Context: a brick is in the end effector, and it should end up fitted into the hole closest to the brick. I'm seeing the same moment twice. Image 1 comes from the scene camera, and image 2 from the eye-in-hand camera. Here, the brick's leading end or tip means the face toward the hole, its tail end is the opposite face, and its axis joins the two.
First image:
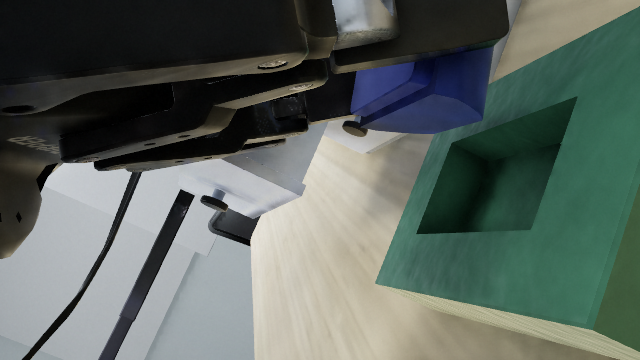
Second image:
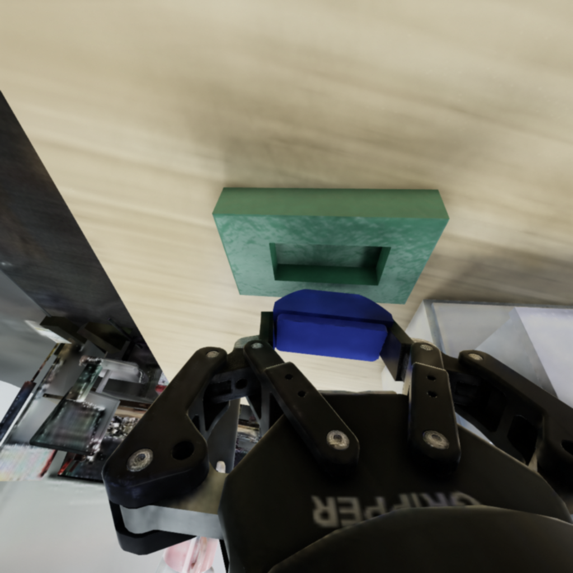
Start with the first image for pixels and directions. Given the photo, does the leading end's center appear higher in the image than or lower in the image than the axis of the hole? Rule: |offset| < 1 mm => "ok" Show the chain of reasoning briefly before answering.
Leading end at [464, 71], hole at [482, 177]
Gap along the axis ≈ 14.9 mm
Pushed straight in, it lands at [509, 95]
Its miss has a component of 85.0 px up in the image
Scale that way ≈ 3.67 px/mm
Offset = 85.0 / 3.67 = 23.2 mm
Final answer: higher

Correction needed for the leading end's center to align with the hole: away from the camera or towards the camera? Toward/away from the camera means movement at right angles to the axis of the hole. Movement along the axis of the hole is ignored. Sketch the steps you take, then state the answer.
The first image: leading end at [464, 71], hole at [482, 177]
The second image: leading end at [327, 311], hole at [326, 265]
Let g be the gap along the axis, d the offset away from the first image's camera, and s the offset downward in the first image
s ≈ -23.2 mm
In the first image it looks 17.9 mm out along the axis: 0.92 g + 0.39 d + 0.03 s = 17.9
In the second image it looks 1.6 mm across the axis (right is positive): 0.91 d + 0.42 s = 1.6
Solving: g = 14.9 mm, d = 12.5 mm
Final answer: towards

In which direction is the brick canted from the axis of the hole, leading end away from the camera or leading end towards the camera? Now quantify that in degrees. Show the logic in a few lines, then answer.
If it were straight, the brick would be seen about 73° from end-on
It's seen about 68° from end-on
Its tail end leans 73 - 68 = 5° towards the camera, so its leading end points away from the camera
Final answer: away, 5°

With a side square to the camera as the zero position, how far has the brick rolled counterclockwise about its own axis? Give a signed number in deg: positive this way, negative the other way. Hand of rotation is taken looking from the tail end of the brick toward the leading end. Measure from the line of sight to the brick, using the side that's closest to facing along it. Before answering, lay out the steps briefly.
Across its leading end, its midline runs from [455, 127] to [473, 16]
Square to the camera, that would run from [449, 127] to [480, 13]
So it's rolled about 17° counterclockwise
Final answer: 17

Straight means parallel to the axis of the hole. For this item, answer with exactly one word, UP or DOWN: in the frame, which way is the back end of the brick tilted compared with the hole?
DOWN

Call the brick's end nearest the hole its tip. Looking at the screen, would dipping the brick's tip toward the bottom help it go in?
Yes

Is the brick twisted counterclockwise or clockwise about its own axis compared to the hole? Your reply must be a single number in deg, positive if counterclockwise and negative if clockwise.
-5
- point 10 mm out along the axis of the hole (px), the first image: [451, 161]
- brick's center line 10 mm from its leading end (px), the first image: [431, 64]
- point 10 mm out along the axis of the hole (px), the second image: [326, 278]
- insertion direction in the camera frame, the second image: [0.11, -0.79, 0.60]
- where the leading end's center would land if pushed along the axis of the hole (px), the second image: [328, 292]

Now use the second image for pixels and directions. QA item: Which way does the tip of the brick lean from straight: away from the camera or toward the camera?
The tip leans 14° away from the camera.

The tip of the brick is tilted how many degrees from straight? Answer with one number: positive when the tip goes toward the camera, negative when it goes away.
-14°
